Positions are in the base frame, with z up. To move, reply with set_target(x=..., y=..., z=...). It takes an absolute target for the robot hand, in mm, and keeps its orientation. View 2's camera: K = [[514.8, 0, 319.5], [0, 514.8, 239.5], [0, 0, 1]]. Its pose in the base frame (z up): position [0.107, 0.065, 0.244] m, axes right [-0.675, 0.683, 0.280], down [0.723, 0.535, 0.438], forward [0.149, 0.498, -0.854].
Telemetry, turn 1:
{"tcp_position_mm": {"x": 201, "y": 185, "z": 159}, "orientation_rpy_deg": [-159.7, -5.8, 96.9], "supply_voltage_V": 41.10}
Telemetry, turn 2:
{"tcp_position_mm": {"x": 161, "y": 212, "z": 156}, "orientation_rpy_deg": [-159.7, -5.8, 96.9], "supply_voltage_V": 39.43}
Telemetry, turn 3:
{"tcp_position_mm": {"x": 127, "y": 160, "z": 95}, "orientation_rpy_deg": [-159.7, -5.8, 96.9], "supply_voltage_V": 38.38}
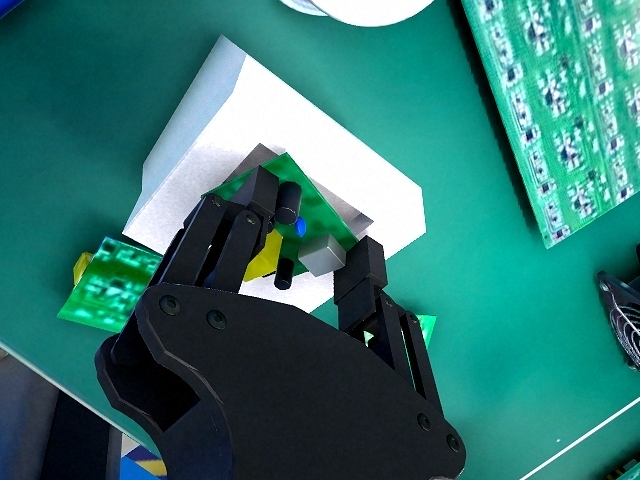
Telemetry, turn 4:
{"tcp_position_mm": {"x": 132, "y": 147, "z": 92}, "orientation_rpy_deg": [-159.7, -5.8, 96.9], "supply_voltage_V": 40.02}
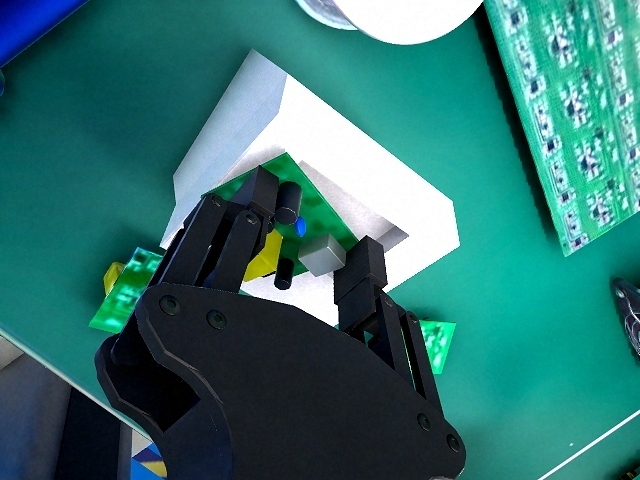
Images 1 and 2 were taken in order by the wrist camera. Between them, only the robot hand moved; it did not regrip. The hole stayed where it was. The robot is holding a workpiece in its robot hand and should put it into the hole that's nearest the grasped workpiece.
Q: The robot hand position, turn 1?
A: {"x": 201, "y": 185, "z": 159}
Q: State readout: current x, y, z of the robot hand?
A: {"x": 132, "y": 147, "z": 92}
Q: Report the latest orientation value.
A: [-159.7, -5.8, 96.9]
